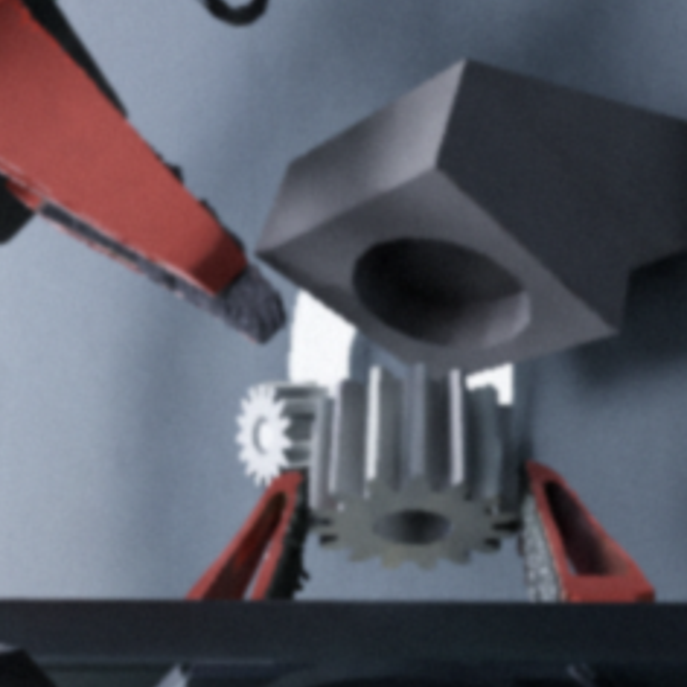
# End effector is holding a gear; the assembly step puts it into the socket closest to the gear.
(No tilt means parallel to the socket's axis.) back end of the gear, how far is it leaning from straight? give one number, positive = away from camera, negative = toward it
-6.2°

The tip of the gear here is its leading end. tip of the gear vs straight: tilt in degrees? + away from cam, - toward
+6.2°

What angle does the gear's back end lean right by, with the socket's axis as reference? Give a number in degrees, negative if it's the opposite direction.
11.9

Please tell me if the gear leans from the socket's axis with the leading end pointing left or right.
Left

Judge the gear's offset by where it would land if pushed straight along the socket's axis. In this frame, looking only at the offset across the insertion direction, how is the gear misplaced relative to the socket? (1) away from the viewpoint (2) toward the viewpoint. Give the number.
2

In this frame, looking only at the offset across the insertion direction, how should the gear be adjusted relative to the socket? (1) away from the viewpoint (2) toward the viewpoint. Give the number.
1

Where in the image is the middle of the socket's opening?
[440, 297]

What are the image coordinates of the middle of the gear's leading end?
[414, 420]

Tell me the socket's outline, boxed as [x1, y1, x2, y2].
[351, 237, 529, 348]

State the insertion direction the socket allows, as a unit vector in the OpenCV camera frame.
[0.20, -0.85, 0.48]

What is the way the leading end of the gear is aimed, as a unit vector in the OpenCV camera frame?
[-0.02, -0.83, 0.55]

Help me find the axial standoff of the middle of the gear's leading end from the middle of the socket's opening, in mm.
41 mm

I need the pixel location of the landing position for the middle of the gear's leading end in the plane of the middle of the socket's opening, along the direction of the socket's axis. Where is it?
[454, 267]

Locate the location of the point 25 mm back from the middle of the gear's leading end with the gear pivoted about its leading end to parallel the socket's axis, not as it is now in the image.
[385, 528]
